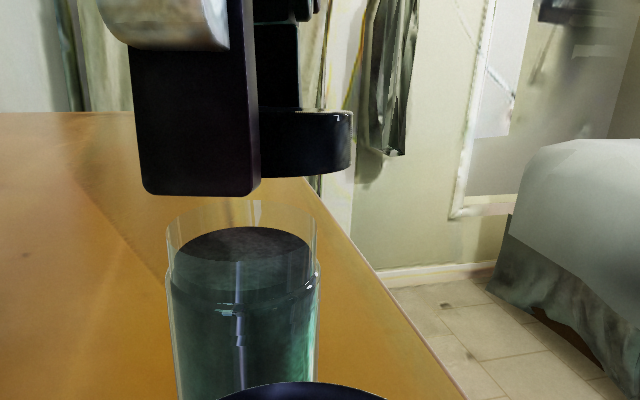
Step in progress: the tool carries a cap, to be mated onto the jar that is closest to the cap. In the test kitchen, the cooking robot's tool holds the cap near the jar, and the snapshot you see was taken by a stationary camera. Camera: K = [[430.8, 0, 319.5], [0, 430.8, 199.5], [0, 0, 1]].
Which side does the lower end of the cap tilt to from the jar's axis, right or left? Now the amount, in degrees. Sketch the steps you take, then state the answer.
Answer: Lower end at [261, 161]
10 mm back along its center line: [261, 121]
If it were straight, that would be at [261, 121]
The difference has a component of 0.6 px right
At about 4.17 px/mm, that's 0.6 / 4.17 = 0.1 mm
Its back end leans asin(0.1 / 10) = 1° that way, so its lower end points left
Answer: 1° left
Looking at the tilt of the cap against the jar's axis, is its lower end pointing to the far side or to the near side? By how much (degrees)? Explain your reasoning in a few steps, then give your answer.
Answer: Lower end at [261, 161]
10 mm back along its center line: [261, 121]
If it were straight, that would be at [261, 121]
The difference has a component of 0.9 px to the far side
At about 0.76 px/mm, that's 0.9 / 0.76 = 1.2 mm
Its back end leans asin(1.2 / 10) = 7° that way, so its lower end points to the near side
Answer: 7° to the near side
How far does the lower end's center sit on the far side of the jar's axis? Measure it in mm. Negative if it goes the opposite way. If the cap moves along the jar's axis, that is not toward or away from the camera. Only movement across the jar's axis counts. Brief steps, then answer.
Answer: Lower end at [261, 161], jar at [244, 253]
Gap along the axis ≈ 26.2 mm
Pushed straight on, it lands at [263, 255]
Its miss has a component of 2.7 px to the near side
Scale that way ≈ 1.73 px/mm
Offset = 2.7 / 1.73 = 1.6 mm
Answer: -1.6
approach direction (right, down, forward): [-0.03, 0.94, 0.35]
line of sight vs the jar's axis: 62°
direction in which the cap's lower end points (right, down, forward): [-0.03, 0.97, 0.23]
